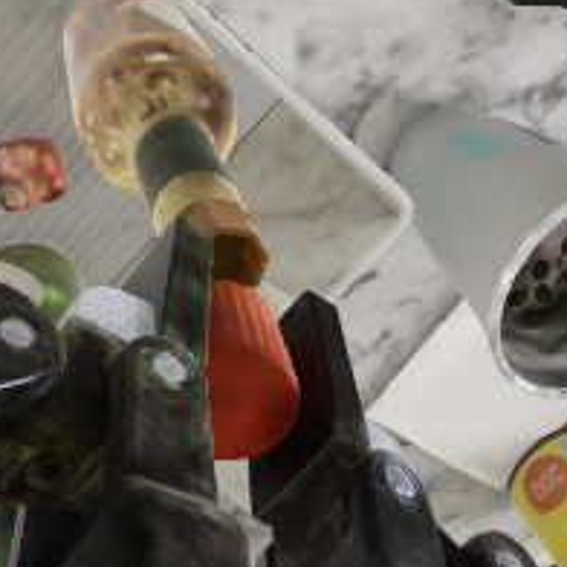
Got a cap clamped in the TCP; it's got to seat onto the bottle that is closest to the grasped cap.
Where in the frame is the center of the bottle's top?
(224, 267)

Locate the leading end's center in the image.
(215, 335)

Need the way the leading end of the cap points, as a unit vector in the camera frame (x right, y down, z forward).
[-0.12, -0.42, 0.90]

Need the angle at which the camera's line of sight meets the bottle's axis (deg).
35°

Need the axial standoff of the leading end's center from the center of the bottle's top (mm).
19.0 mm

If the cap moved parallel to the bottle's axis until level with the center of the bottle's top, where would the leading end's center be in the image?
(195, 279)

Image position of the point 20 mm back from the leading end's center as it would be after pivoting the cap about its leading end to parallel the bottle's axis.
(243, 413)

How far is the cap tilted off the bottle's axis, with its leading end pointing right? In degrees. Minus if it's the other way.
7

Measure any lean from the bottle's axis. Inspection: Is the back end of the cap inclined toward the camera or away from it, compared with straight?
The back end is inclined 6° toward the camera.

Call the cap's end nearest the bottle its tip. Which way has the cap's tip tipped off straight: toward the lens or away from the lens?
Away from the lens, by 6°.
